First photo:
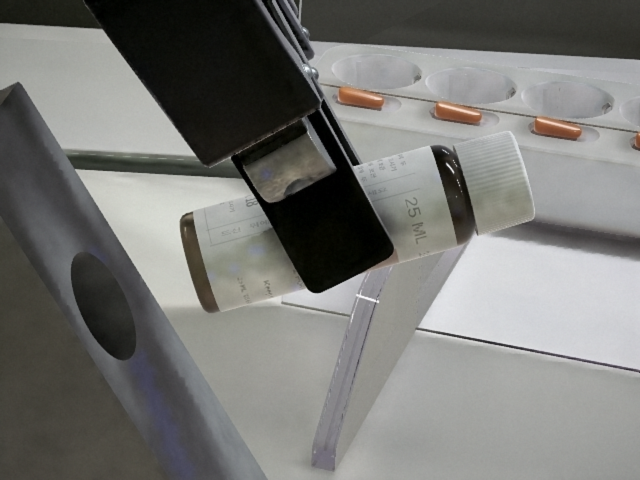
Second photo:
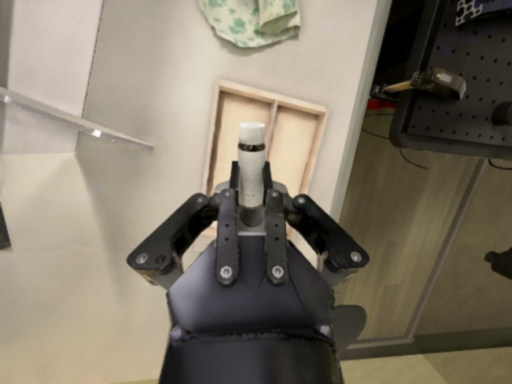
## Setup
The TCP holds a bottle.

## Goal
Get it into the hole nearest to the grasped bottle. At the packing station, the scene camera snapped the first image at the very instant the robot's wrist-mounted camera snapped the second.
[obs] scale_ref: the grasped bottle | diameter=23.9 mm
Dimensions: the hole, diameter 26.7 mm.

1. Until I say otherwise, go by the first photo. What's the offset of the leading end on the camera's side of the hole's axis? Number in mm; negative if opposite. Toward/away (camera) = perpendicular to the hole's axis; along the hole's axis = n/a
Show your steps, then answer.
The first photo: leading end at (191, 265), hole at (104, 305)
The second photo: leading end at (250, 202), hole at (251, 216)
Let g be the gap along the axis, d the offset away from the first photo's camera, and s the offset downward in the first photo
s ≈ 0.0 mm
In the first photo it looks 21.7 mm out along the axis: 0.92 g + 0.4 d = 21.7
In the second photo it looks -6.2 mm across the axis (right is positive): -1.0 d + 0.03 s = -6.2
Solving: g = 20.9 mm, d = 6.2 mm
Final answer: -6.2
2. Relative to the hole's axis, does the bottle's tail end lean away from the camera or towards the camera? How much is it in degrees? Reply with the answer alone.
16° away
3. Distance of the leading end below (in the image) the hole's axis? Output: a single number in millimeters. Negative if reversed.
0.0
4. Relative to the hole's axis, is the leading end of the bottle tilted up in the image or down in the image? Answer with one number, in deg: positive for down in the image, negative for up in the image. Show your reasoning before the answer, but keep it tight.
Leading end at (191, 265)
50 mm back along its center line: (404, 207)
If it were straight, that would be at (385, 176)
The difference has a component of 35.7 px down in the image
At about 4.49 px/mm, that's 35.7 / 4.49 = 8.0 mm
Its tail end leans asin(8.0 / 50) = 9° that way, so its leading end points up in the image
Final answer: -9
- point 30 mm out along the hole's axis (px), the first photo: (217, 254)
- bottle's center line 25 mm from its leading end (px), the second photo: (251, 181)
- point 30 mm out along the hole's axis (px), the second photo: (258, 199)
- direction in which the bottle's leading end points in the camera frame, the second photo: [-0.03, 0.84, 0.54]
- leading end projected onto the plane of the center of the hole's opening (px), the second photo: (246, 214)
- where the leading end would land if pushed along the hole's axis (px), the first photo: (113, 301)
